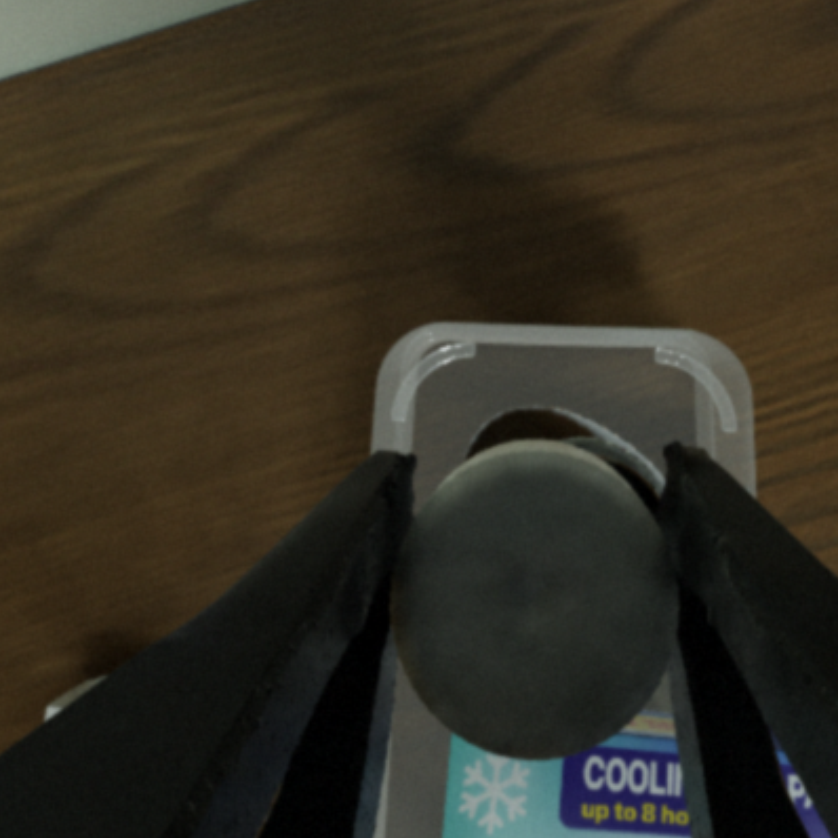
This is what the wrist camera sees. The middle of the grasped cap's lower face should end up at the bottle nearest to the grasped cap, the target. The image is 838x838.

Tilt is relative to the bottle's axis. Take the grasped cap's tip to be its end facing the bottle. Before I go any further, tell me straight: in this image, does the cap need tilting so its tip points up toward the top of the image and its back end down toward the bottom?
No
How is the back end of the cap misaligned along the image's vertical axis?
Tilted down
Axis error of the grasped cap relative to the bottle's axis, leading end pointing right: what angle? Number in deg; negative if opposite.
0
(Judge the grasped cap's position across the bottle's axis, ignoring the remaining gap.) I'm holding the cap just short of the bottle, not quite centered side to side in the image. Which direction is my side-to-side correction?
Rightward.
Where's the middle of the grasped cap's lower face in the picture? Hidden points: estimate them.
(535, 568)
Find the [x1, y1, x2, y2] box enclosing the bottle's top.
[504, 456, 674, 636]
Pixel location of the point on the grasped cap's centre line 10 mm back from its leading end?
(534, 589)
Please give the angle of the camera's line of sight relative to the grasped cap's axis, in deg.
12
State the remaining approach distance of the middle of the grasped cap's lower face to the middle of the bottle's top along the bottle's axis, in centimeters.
Unclear from nearly end-on: probably 1.5 to 2.8 cm. A look from the side would help.
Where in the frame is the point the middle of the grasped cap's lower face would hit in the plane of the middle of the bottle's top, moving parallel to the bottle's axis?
(535, 541)
